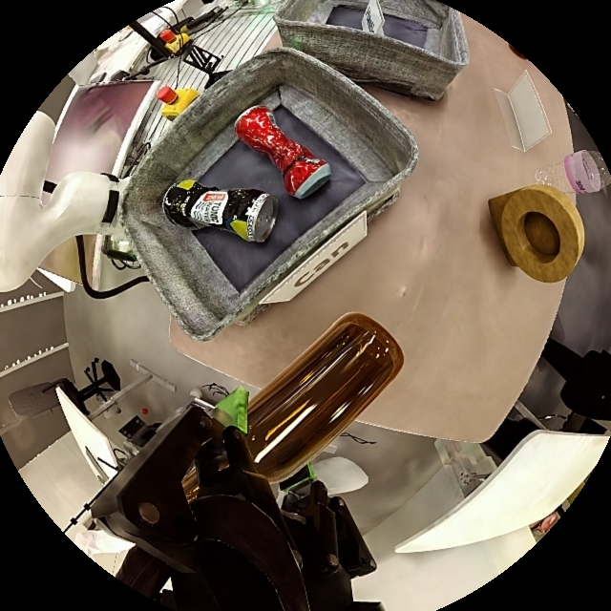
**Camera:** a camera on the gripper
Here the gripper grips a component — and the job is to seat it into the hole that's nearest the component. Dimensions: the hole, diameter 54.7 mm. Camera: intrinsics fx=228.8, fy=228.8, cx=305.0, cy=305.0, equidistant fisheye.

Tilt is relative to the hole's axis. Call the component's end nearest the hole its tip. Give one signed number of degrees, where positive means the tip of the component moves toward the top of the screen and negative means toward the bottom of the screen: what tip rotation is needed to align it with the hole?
-16

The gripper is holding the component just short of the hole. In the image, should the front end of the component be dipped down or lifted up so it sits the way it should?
down

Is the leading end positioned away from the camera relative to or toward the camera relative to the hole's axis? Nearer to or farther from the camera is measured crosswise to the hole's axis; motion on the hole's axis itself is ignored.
away

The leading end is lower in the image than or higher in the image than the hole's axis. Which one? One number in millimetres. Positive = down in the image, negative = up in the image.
-11

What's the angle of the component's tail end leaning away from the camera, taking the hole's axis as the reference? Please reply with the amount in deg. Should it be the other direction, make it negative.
-8

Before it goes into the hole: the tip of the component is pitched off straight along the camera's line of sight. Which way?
Away from the lens
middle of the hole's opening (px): (537, 237)
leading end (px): (376, 338)
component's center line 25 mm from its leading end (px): (351, 365)
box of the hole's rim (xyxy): [516, 211, 560, 263]
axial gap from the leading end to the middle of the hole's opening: 200 mm
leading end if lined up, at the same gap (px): (387, 350)
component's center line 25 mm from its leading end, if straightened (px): (343, 356)
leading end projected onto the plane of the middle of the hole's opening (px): (526, 234)
